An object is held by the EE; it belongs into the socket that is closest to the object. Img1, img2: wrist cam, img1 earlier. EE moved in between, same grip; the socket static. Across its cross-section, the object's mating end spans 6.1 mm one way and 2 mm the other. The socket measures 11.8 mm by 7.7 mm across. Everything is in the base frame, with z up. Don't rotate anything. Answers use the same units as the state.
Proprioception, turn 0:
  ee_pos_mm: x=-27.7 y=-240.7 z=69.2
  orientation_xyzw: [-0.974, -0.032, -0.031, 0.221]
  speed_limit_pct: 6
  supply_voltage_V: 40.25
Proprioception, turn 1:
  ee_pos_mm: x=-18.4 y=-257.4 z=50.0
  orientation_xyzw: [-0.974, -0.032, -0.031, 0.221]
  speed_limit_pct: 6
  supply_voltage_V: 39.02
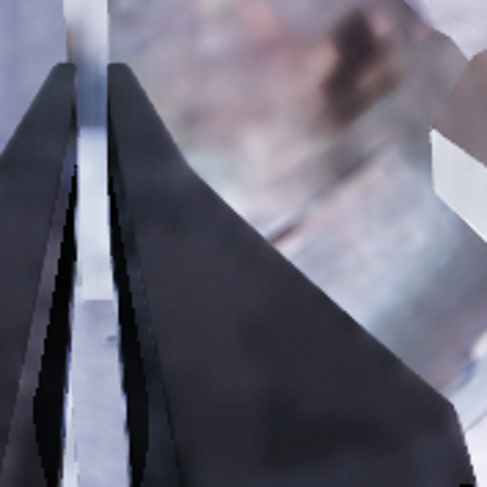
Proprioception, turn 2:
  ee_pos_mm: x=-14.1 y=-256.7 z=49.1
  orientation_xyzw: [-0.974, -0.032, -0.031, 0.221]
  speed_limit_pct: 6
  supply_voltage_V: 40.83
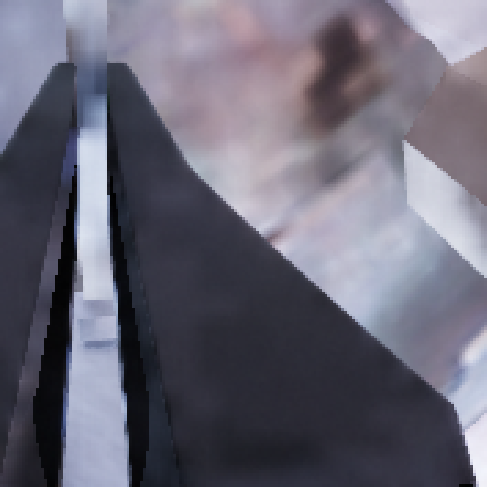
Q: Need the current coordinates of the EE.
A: x=-14.1 y=-256.7 z=49.1
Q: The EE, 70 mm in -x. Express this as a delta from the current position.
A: x=-70.0 y=0.0 z=0.0
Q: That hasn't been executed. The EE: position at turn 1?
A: x=-18.4 y=-257.4 z=50.0
